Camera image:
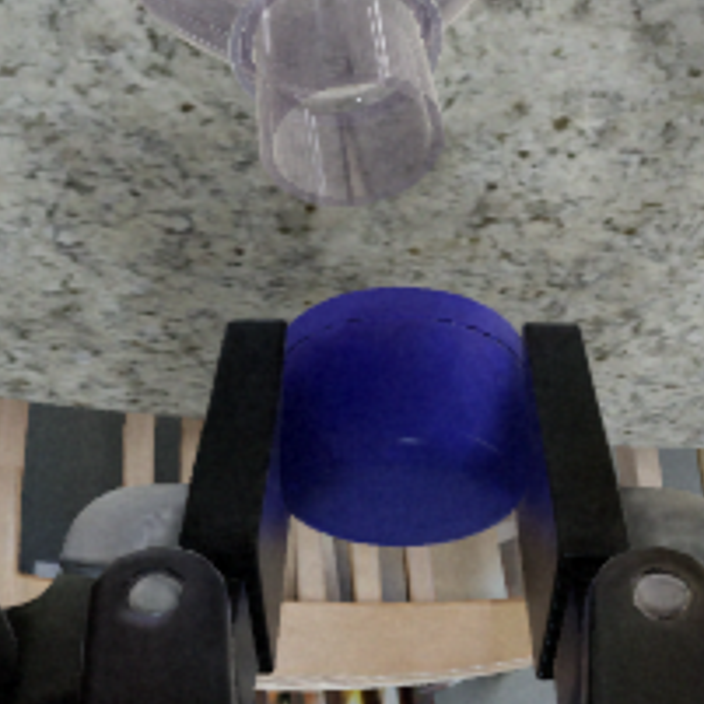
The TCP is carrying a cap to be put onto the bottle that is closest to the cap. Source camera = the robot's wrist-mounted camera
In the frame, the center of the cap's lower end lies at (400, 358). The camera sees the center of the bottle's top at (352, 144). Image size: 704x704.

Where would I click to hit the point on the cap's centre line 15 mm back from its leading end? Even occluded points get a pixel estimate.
(400, 469)
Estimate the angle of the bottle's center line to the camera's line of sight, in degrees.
45.0 degrees
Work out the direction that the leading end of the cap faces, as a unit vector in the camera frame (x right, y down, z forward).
[0.00, -0.76, 0.65]
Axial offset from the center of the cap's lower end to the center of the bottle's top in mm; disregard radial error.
30 mm
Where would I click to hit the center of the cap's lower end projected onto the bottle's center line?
(382, 326)
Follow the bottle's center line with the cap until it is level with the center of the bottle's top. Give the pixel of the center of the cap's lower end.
(369, 180)
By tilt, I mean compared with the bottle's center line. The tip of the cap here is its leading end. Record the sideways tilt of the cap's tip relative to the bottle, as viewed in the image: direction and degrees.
Right, 8.6°
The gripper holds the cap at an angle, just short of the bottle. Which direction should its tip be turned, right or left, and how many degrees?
Left, 8.6 degrees
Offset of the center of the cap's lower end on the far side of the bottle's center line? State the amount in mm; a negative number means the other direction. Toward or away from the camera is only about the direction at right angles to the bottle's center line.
8
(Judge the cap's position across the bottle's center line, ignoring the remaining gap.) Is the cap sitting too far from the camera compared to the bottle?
Yes
